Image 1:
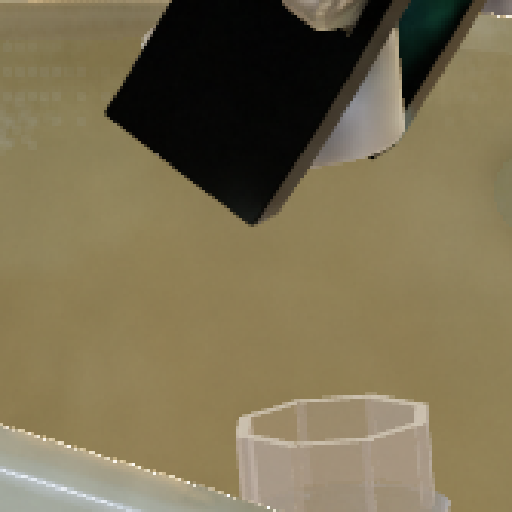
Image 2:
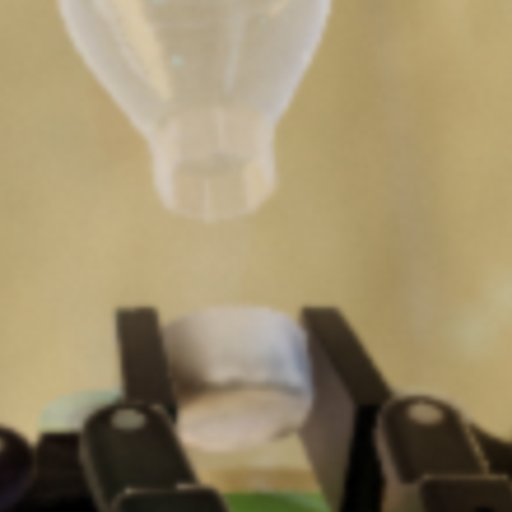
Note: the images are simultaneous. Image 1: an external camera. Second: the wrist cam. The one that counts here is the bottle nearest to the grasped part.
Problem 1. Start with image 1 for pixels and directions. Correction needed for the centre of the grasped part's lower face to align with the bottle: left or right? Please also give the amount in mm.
right, 4 mm
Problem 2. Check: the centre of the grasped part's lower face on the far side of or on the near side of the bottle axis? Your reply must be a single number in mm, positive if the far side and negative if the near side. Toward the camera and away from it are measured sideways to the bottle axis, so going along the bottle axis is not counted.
1
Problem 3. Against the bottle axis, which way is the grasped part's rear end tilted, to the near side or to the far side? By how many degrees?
near side, 1°
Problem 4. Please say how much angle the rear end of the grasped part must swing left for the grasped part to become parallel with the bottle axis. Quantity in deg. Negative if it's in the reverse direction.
1
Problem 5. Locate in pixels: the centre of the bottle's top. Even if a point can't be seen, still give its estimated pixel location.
(332, 419)
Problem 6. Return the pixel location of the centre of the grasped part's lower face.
(278, 146)
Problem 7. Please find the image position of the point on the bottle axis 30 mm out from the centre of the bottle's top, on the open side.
(310, 160)
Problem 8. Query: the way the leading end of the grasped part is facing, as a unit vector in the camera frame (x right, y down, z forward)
[0.06, 0.96, 0.27]
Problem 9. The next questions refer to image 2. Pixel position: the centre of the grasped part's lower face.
(226, 345)
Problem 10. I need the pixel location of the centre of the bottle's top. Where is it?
(215, 186)
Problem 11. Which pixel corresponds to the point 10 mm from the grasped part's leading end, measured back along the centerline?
(231, 397)
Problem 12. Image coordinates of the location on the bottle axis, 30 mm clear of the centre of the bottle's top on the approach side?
(226, 327)
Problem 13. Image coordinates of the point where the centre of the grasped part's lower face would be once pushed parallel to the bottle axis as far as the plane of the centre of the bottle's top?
(215, 197)
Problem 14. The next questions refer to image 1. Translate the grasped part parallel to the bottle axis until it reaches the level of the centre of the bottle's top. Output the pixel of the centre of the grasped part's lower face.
(301, 419)
